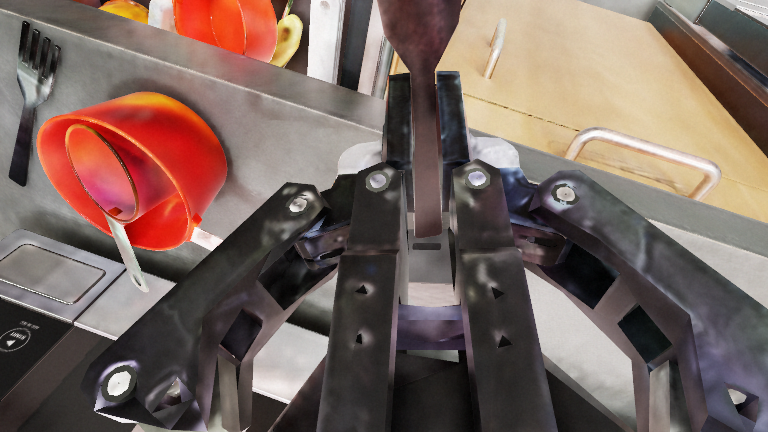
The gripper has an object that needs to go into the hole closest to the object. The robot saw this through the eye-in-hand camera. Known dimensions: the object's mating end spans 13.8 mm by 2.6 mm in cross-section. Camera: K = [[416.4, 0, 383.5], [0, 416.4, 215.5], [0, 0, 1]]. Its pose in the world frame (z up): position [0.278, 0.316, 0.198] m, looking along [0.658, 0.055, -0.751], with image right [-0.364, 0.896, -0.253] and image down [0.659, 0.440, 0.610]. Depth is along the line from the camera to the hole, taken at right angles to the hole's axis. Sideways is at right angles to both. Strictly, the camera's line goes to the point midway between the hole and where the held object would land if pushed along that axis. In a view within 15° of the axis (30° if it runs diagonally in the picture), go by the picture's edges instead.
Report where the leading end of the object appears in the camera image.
(428, 235)
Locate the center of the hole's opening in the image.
(426, 246)
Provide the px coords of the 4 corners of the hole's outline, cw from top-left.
(412, 242), (441, 243), (440, 250), (412, 249)
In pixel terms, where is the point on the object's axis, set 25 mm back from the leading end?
(427, 207)
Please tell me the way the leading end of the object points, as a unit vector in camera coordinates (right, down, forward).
[0.11, 0.53, 0.84]
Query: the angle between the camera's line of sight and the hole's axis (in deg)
29
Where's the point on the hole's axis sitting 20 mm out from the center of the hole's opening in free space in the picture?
(417, 228)
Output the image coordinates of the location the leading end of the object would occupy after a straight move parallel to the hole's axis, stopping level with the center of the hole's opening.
(433, 245)
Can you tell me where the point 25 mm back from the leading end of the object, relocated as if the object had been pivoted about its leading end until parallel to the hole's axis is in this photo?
(416, 209)
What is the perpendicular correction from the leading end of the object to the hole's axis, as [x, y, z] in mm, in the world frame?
[2.2, -2.6, 0.6]
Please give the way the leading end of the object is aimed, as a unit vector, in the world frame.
[0.86, 0.38, -0.34]
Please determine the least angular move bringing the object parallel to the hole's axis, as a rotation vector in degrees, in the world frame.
[2, 5, 10]
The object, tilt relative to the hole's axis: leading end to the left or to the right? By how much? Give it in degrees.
11 deg left
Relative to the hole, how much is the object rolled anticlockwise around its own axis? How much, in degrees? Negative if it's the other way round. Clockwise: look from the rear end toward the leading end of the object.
16
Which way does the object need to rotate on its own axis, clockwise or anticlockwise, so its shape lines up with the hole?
clockwise
